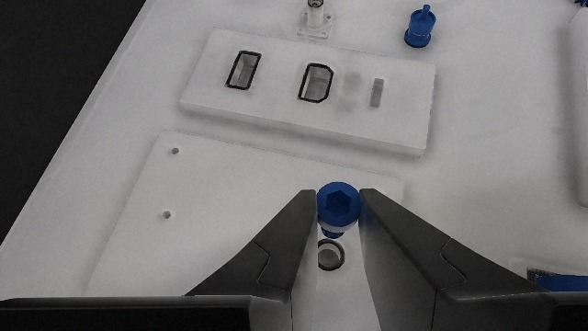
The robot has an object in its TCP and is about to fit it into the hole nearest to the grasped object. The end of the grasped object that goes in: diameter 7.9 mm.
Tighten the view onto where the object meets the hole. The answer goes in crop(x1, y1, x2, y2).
crop(270, 180, 390, 300)
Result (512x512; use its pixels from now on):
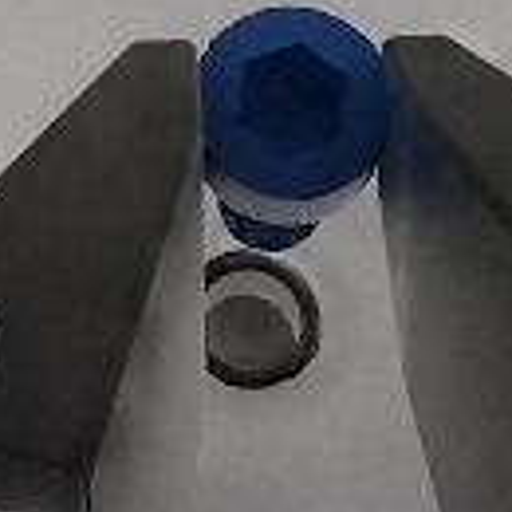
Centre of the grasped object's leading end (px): (270, 201)
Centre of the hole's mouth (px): (249, 318)
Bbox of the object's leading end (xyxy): [218, 150, 322, 253]
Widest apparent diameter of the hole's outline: 104 px
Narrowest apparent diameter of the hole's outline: 100 px
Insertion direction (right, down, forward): [0.04, 0.46, 0.89]

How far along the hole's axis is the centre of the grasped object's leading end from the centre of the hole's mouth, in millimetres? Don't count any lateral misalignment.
Hard to tell from nearly end-on: probably 20 to 37 mm. A side view would help.
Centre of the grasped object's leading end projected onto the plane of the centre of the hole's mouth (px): (254, 301)

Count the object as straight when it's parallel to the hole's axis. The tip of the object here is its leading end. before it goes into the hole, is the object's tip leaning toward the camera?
no

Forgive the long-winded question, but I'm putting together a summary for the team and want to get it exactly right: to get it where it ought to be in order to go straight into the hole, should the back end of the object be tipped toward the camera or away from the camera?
Away

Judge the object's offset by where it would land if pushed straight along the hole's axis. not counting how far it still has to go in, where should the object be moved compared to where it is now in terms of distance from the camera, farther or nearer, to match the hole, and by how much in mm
nearer, 2 mm

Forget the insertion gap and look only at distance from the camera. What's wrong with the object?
Too far from the camera.
